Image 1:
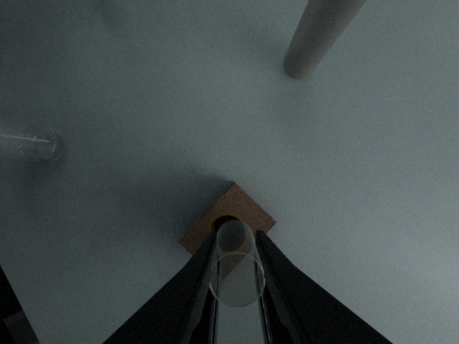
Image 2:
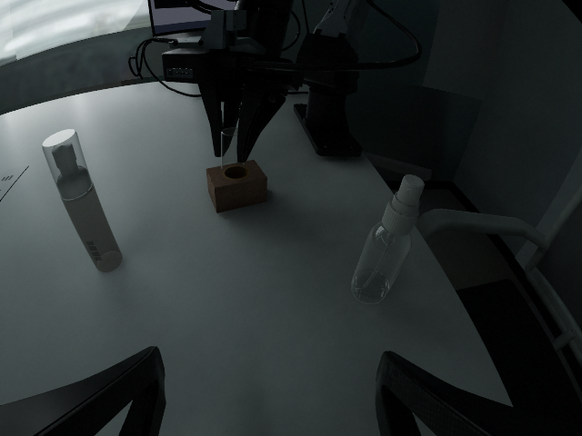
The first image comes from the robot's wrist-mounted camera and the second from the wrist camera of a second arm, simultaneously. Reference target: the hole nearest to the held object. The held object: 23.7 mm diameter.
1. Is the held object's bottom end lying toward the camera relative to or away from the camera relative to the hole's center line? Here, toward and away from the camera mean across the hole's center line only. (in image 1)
away
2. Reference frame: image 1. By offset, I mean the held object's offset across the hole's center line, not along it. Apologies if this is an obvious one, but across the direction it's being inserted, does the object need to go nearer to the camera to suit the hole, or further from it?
nearer
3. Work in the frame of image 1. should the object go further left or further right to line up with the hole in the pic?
further left
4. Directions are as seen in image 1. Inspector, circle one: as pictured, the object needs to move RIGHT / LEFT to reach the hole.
Left
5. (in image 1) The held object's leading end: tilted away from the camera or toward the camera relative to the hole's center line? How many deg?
toward, 4°
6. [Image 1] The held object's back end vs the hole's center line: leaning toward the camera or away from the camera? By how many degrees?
away, 4°
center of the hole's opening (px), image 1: [227, 233]
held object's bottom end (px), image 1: [235, 237]
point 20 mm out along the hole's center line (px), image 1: [226, 245]
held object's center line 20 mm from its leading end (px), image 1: [235, 253]
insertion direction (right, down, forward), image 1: [0.01, 0.04, 1.00]
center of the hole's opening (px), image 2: [236, 172]
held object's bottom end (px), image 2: [232, 167]
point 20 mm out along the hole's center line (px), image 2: [235, 155]
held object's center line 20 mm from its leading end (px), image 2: [232, 149]
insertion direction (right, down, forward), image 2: [-0.08, 0.75, 0.65]
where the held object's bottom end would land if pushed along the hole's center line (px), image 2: [232, 170]
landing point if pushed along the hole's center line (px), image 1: [234, 235]
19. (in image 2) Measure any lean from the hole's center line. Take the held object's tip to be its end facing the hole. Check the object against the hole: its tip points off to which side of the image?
Left
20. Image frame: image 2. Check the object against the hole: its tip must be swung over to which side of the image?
Right
